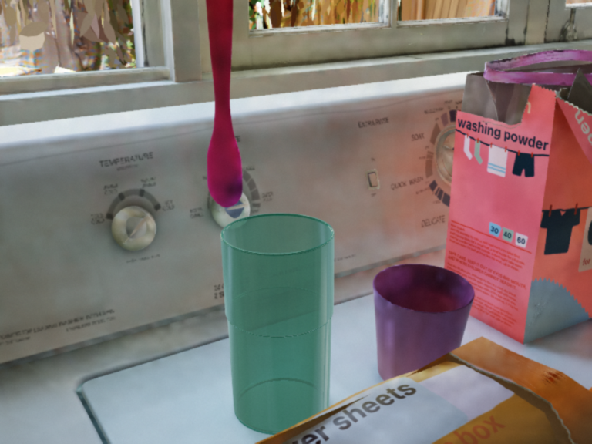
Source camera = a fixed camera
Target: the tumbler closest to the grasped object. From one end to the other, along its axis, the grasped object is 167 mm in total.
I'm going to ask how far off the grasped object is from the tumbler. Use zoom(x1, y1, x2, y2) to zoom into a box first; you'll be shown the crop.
zoom(40, 40, 380, 380)
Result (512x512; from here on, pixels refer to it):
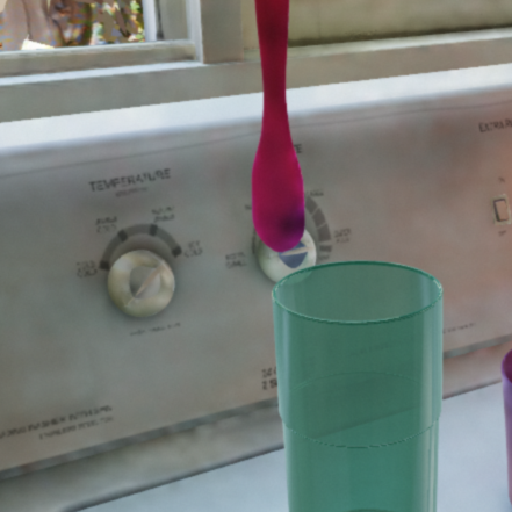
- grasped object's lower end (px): (279, 251)
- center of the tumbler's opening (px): (357, 290)
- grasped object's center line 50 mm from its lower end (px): (275, 147)
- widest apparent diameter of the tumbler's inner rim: 162 px
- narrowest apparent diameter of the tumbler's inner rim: 58 px
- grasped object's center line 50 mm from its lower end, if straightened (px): (274, 147)
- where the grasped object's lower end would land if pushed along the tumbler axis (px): (280, 274)

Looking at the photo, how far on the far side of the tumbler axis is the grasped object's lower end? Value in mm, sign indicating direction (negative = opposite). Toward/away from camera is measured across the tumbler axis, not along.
24.5
